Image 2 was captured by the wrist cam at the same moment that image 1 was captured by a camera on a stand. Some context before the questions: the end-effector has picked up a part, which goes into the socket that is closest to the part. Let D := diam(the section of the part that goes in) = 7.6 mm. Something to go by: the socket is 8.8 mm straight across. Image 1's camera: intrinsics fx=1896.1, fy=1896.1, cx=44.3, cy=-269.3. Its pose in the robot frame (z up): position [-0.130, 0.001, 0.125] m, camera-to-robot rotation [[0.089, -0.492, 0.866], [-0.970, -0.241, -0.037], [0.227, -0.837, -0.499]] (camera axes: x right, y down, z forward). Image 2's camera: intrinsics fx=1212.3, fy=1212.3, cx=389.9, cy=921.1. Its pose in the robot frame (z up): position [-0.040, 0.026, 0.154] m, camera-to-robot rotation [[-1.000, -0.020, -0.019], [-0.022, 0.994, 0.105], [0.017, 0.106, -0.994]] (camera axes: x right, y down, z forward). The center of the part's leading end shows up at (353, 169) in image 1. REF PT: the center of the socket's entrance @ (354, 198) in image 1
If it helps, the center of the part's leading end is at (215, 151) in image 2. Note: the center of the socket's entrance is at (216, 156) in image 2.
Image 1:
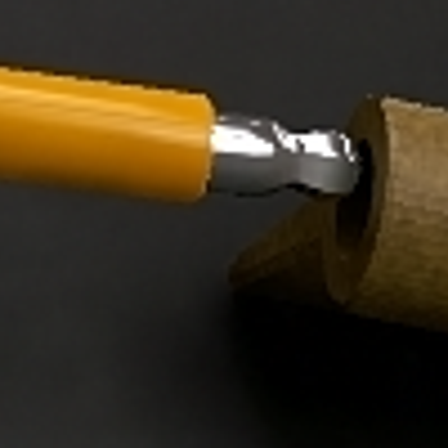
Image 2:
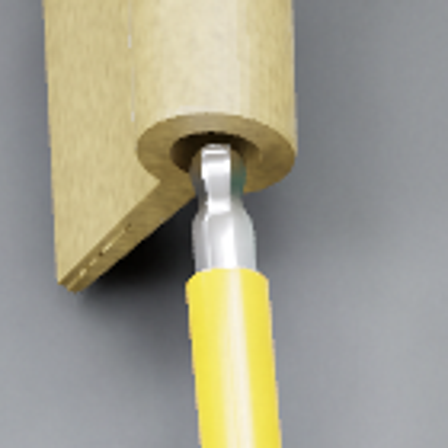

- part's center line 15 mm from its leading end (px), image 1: (151, 143)
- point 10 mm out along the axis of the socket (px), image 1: (223, 171)
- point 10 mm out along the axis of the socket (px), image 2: (220, 266)
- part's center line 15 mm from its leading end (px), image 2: (231, 323)
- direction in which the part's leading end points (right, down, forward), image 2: [-0.07, -0.98, -0.16]
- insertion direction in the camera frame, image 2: [-0.02, -0.99, -0.11]
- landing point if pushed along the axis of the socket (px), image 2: (215, 139)
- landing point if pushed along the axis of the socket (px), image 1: (367, 172)
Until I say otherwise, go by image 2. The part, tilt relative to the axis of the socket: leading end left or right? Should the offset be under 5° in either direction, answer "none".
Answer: none
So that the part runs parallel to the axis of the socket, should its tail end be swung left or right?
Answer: left
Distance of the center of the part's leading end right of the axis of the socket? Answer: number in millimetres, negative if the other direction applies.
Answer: 0.0
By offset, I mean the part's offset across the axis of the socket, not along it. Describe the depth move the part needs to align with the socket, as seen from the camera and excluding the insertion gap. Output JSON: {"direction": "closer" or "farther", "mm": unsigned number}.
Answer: {"direction": "farther", "mm": 3.0}
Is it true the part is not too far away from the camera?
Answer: Yes
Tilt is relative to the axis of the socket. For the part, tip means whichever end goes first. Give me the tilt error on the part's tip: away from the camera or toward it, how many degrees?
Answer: Toward the camera, 3°
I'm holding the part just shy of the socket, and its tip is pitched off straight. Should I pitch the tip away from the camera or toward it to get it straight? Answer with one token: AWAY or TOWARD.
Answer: AWAY
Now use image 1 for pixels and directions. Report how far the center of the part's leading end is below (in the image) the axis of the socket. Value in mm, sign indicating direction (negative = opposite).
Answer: -2.0
